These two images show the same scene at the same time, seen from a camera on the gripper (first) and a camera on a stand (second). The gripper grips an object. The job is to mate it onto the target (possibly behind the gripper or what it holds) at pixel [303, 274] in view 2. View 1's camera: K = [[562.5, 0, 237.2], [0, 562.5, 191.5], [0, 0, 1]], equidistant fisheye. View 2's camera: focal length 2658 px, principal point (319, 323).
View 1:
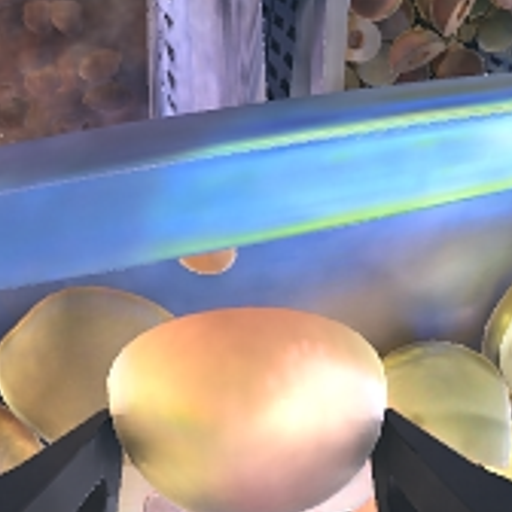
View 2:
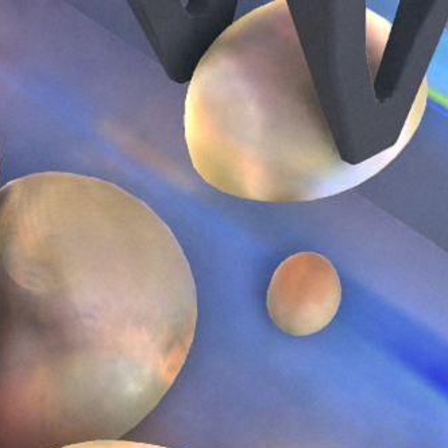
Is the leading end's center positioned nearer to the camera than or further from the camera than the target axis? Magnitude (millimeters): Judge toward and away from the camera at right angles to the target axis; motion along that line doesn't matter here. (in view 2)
4.9 mm further

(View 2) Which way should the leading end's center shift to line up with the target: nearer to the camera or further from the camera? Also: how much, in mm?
4.9 mm nearer

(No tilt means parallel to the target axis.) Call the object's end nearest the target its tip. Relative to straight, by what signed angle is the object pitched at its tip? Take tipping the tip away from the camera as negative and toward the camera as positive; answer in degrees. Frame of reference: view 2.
+6°

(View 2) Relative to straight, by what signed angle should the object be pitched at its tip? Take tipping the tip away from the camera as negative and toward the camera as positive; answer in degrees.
-6°

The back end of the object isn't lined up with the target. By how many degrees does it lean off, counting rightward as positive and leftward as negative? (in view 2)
-14°

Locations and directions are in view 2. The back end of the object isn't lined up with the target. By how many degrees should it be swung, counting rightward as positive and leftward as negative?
+14°
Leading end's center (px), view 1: (248, 395)
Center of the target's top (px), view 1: (208, 258)
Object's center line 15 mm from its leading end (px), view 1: (249, 461)
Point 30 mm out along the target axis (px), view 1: (234, 333)
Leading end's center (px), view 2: (307, 115)
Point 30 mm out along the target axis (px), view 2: (302, 195)
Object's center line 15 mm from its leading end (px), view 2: (290, 67)
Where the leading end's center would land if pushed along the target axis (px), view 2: (309, 257)
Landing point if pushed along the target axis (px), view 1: (198, 246)
